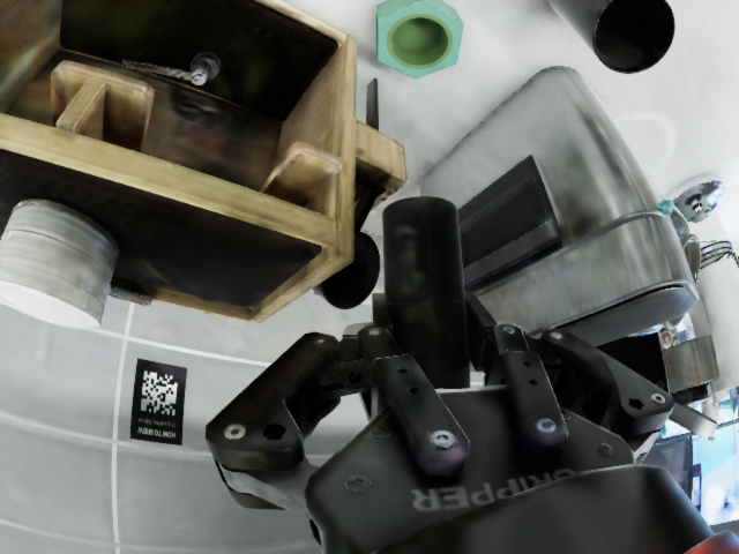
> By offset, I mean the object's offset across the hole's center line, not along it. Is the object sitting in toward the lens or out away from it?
out
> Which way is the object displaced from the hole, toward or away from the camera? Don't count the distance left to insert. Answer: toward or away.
away
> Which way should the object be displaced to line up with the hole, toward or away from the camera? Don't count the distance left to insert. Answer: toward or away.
toward
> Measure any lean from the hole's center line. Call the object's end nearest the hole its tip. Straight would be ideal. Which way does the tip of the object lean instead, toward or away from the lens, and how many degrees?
Toward the lens, 11°
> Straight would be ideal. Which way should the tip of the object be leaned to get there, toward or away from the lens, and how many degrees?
Away from the lens, 11°
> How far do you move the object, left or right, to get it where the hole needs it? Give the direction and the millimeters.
18 mm right
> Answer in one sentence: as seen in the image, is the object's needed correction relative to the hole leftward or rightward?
Its needed correction is rightward.
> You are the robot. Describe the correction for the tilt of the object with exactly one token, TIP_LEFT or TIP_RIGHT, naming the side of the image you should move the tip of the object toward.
TIP_LEFT
